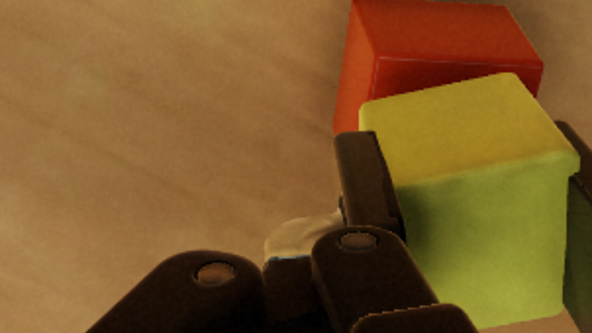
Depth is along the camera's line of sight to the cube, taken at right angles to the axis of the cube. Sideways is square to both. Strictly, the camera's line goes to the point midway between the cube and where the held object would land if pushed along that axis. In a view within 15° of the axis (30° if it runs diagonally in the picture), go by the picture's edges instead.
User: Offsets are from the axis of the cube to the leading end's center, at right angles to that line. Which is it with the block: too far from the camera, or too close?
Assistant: Too close to the camera, 2.8 mm.
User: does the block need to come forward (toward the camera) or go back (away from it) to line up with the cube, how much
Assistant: back, 2.8 mm
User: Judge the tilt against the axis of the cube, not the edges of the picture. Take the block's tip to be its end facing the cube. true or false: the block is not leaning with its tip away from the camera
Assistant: false
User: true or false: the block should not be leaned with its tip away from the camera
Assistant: true
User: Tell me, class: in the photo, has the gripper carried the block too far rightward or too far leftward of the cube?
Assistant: It has carried it too far leftward.
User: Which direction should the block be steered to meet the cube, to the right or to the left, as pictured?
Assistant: It should be steered to the right.
